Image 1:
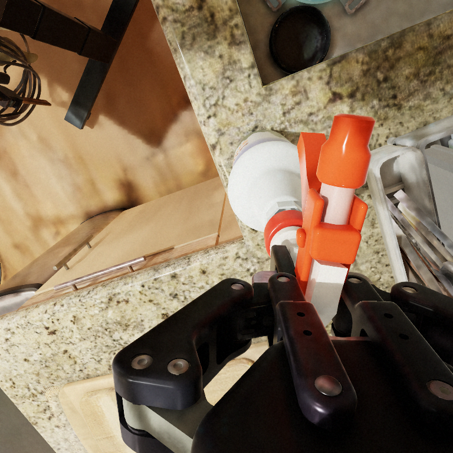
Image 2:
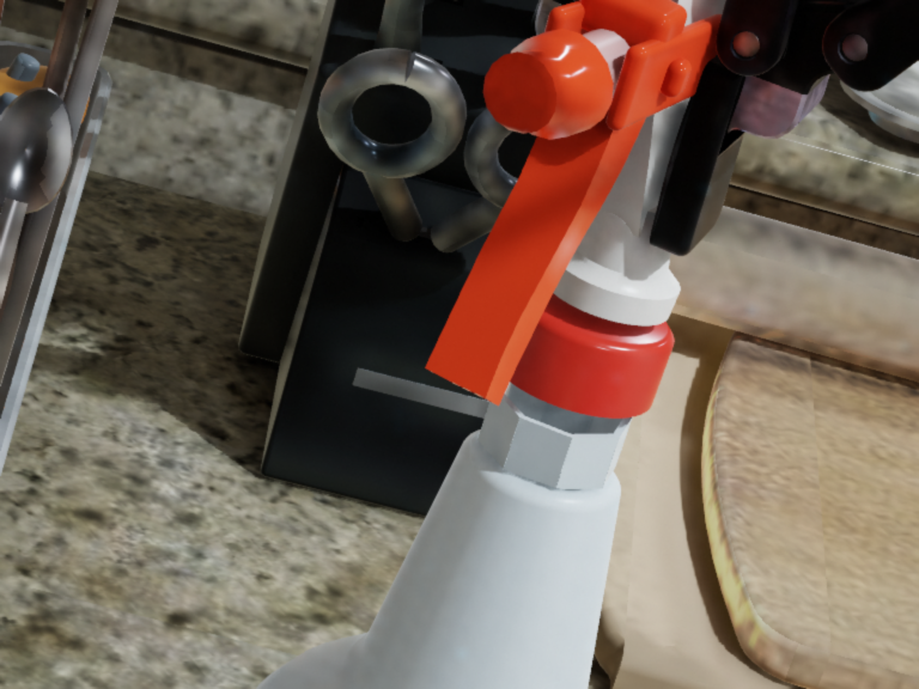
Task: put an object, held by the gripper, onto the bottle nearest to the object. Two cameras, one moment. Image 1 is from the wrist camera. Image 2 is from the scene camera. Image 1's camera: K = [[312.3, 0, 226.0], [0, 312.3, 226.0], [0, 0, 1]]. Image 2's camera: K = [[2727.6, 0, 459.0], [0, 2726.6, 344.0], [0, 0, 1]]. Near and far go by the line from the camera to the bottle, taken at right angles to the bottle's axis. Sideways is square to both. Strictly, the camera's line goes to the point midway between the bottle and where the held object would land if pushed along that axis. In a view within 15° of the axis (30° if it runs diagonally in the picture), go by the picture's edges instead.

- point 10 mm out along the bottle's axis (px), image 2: (578, 357)
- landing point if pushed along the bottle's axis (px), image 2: (565, 392)
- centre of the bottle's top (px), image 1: (287, 225)
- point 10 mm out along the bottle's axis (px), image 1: (289, 231)
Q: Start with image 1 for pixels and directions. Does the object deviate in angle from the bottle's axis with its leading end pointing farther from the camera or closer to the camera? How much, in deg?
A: 2 degrees closer
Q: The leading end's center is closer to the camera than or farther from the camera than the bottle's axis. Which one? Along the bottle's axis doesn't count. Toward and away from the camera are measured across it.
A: farther
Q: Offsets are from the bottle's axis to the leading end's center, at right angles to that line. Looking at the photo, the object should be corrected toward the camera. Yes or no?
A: Yes
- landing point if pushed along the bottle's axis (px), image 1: (288, 231)
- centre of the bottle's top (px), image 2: (563, 402)
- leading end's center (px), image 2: (571, 375)
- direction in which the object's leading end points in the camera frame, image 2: [-0.29, 0.88, 0.38]
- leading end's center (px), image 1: (289, 233)
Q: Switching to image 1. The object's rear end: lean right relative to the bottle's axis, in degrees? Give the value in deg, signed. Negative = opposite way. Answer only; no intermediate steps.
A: -1
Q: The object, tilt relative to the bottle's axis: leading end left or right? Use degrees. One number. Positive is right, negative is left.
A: +1
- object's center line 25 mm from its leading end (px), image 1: (295, 252)
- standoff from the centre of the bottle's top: 3.8 mm
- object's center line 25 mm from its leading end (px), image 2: (611, 259)
